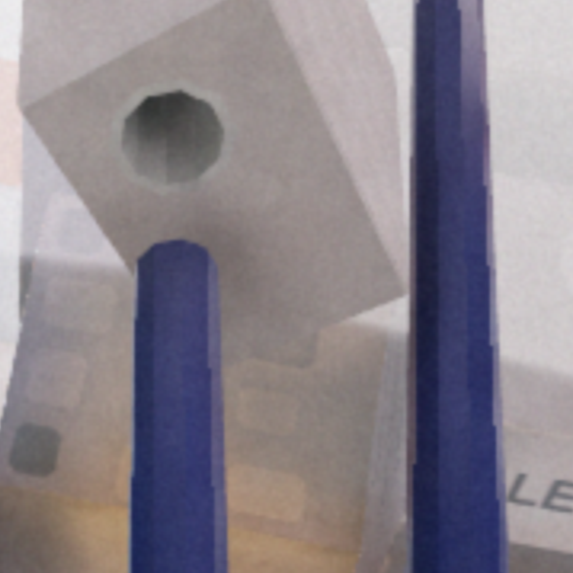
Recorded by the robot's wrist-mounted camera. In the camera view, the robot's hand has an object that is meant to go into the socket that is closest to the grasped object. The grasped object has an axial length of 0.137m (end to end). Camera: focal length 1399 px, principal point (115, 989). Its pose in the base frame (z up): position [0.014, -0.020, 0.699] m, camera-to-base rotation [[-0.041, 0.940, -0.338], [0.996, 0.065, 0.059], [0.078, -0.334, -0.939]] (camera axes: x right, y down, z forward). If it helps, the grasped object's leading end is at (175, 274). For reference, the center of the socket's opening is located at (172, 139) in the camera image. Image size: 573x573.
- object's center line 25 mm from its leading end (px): (177, 492)
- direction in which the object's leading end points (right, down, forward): [0.01, -0.94, 0.35]
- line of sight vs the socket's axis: 39.1°
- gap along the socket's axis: 9.5 mm
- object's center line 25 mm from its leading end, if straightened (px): (173, 495)
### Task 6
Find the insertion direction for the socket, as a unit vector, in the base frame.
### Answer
[-1.00, -0.02, 0.00]
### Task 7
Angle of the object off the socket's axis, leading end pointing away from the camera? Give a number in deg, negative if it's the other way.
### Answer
1.1
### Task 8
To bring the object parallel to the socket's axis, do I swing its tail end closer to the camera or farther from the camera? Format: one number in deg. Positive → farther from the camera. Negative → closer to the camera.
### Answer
1.1
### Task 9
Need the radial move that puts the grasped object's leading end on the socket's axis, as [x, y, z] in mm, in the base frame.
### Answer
[0.0, -1.1, 6.1]
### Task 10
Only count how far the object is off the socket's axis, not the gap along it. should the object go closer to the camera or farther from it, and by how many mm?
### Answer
closer to the camera, 6.2 mm
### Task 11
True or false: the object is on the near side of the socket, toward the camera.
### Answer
False
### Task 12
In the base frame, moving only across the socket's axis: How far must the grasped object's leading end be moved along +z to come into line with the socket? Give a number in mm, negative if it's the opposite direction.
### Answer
6.1
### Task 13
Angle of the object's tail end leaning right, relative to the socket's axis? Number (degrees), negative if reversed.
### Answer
0.7
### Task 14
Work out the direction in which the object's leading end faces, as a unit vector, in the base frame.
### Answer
[-1.00, -0.03, -0.02]
